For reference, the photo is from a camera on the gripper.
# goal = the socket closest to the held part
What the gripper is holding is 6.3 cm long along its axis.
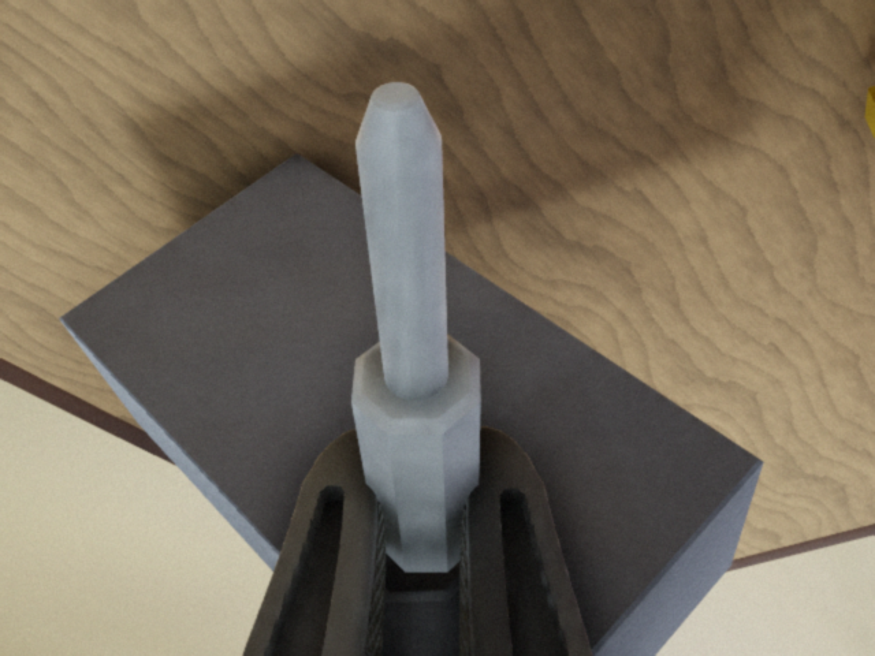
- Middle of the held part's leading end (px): (427, 528)
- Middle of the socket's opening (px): (418, 528)
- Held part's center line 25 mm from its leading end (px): (419, 414)
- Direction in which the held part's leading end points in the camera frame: [0.03, 0.63, 0.77]
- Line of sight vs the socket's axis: 27 degrees
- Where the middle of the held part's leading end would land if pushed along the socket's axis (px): (434, 547)

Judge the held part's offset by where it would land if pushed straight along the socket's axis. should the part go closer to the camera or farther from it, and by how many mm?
farther from the camera, 3.2 mm

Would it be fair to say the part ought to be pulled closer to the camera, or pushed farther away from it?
pushed

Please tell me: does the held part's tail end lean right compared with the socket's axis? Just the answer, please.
Yes

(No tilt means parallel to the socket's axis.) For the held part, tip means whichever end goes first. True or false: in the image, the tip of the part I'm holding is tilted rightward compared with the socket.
False
